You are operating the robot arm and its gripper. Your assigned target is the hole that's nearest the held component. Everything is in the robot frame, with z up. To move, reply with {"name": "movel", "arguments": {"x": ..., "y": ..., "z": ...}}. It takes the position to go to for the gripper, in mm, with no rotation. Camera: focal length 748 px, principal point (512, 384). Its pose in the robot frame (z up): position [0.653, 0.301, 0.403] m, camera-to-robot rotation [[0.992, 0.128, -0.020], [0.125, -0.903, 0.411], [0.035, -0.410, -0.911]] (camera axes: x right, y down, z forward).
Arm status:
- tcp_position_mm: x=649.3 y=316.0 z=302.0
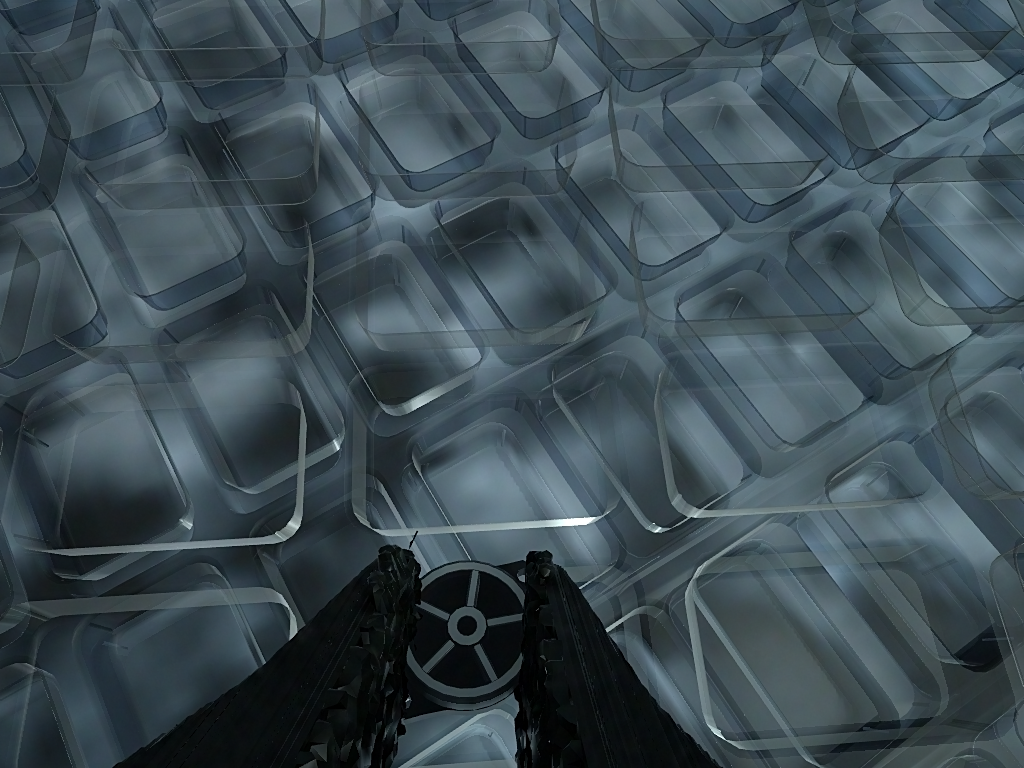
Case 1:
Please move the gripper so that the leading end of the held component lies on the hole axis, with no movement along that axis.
{"name": "movel", "arguments": {"x": 654.0, "y": 313.6, "z": 302.0}}

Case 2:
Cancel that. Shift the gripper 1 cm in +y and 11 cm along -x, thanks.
{"name": "movel", "arguments": {"x": 539.3, "y": 326.0, "z": 302.0}}
